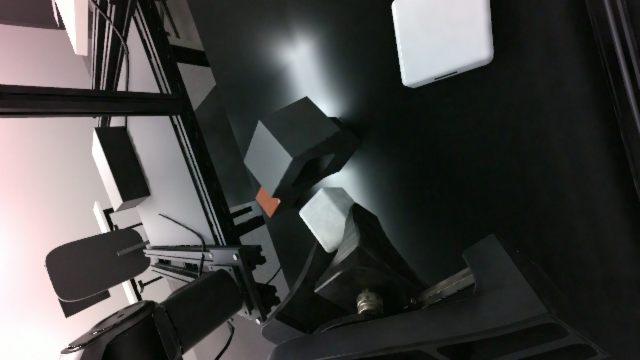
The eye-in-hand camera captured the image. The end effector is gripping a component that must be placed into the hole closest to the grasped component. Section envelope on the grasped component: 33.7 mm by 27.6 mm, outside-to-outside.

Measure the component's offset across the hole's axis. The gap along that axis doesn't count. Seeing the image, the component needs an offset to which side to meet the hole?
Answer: The right

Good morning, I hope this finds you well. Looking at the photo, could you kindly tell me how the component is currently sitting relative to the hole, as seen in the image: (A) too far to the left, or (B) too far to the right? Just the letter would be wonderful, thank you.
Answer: A

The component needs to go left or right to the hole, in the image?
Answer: Right

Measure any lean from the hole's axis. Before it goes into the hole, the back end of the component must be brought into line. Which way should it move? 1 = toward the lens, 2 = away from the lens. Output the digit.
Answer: 2

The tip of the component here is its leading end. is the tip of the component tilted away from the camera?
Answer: yes

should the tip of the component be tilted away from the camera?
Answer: no
